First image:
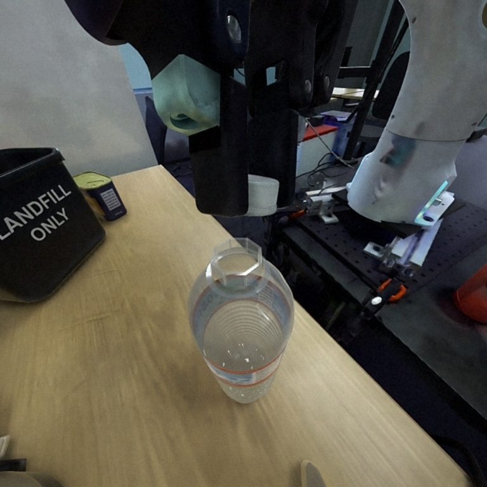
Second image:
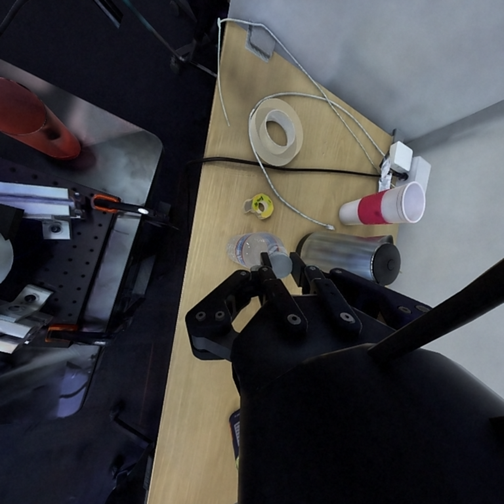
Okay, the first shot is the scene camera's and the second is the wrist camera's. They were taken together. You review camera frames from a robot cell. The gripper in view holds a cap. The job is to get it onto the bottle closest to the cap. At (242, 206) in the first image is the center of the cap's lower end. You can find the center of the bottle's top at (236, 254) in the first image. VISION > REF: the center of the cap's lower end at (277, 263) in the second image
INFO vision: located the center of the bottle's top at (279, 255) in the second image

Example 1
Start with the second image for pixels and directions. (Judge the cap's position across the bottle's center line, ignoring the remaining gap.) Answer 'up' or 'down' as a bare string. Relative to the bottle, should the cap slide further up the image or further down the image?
up

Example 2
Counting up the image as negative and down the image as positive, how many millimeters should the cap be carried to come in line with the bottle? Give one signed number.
-10.2 mm

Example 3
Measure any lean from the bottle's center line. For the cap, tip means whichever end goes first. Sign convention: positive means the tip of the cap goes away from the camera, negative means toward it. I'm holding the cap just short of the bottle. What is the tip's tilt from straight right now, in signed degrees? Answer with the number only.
17

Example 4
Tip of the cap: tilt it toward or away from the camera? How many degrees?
Toward, 17°

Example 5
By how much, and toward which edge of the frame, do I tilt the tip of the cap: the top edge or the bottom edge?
12° toward the bottom edge

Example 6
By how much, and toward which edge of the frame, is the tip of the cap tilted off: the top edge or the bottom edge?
12° toward the top edge

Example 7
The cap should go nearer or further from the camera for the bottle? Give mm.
Further, 10.1 mm.

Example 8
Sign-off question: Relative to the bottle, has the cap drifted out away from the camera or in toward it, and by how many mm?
In toward the camera, 10.1 mm

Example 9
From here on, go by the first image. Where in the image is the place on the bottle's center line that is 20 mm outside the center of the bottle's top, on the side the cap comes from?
(233, 217)

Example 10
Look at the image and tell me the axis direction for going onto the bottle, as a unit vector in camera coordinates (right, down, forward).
[0.03, 0.72, 0.69]

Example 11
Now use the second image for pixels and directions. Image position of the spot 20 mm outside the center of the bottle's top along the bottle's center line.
(289, 256)

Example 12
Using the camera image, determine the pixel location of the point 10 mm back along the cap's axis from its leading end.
(279, 266)

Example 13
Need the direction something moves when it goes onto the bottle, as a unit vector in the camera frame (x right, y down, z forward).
[-0.36, -0.07, 0.93]

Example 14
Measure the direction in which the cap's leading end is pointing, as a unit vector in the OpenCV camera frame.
[-0.03, -0.21, 0.98]

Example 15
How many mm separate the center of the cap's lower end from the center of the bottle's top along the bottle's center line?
15.6 mm

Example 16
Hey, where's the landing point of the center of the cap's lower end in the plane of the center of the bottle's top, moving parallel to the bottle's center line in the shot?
(271, 261)

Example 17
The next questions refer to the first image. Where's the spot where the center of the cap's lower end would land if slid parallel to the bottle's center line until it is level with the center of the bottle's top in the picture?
(243, 233)

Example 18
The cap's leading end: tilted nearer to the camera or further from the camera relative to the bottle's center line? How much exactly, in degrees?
Nearer, 19 deg
